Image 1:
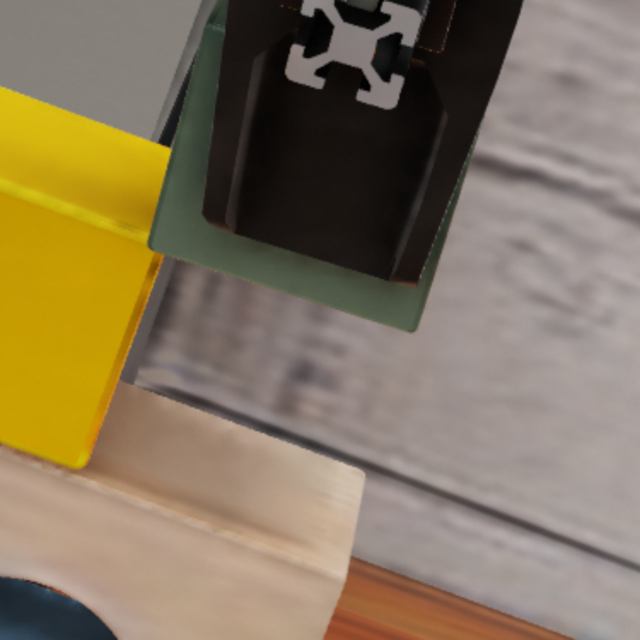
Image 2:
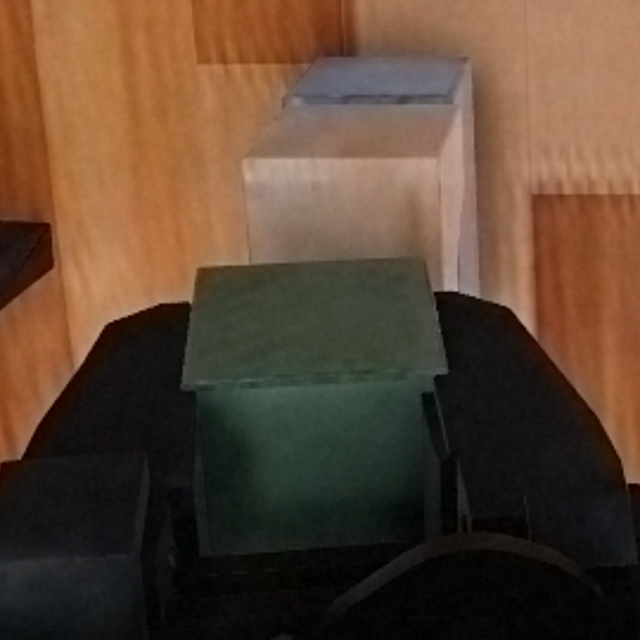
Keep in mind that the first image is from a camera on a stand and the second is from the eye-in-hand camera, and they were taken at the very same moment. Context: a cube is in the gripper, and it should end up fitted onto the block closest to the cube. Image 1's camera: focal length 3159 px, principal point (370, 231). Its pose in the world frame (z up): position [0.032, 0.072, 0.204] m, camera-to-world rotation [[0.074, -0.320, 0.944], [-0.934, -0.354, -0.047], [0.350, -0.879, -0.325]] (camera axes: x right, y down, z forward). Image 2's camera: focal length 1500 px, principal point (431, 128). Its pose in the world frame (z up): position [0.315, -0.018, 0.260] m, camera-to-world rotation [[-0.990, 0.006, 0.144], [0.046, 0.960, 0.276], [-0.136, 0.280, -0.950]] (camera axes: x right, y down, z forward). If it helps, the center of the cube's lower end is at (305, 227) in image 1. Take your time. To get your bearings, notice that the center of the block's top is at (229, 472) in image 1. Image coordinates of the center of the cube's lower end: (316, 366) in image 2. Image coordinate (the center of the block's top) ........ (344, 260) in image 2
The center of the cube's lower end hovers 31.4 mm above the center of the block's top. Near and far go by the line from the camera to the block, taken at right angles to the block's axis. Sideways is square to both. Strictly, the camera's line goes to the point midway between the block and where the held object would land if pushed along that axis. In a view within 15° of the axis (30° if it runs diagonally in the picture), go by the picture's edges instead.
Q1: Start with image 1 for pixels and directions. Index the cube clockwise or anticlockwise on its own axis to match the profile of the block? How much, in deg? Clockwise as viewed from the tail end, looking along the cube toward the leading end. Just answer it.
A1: 2° anticlockwise

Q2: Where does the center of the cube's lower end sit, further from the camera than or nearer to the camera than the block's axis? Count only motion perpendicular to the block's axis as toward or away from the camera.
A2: Nearer

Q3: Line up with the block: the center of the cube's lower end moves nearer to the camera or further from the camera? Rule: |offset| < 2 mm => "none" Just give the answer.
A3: Further

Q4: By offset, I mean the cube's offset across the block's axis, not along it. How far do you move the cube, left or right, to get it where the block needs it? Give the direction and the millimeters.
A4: 2.0 mm right

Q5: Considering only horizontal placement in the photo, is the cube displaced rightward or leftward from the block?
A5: It's displaced leftward.

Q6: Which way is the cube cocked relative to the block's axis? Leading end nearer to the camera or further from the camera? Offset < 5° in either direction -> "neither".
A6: Further

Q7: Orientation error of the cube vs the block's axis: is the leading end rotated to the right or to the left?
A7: Right

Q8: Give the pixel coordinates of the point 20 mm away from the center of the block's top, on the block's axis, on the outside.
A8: (289, 317)

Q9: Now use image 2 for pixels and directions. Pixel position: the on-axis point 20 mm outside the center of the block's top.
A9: (315, 314)

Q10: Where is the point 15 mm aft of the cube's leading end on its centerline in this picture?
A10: (318, 429)

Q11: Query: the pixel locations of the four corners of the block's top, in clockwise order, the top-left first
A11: (237, 157), (438, 156), (448, 360), (254, 357)

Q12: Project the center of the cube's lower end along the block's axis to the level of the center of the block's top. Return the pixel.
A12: (361, 273)

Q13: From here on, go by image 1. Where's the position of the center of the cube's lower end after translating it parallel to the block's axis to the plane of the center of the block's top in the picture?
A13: (209, 474)
